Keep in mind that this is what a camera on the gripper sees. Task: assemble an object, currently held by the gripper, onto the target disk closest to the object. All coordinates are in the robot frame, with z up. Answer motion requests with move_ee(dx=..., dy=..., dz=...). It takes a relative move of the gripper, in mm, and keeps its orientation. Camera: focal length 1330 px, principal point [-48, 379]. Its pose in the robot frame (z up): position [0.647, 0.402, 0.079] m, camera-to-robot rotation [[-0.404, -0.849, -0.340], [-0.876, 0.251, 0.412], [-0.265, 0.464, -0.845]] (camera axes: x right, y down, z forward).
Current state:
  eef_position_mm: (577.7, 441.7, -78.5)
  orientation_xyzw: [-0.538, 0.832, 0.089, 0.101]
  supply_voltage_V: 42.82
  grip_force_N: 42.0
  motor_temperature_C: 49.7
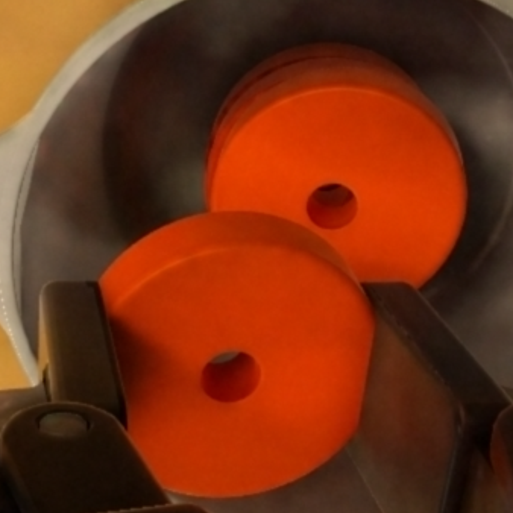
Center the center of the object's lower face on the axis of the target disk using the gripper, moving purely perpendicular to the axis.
move_ee(dx=-0.6, dy=-14.0, dz=0.0)
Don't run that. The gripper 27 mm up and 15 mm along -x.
move_ee(dx=-15.0, dy=0.0, dz=27.0)
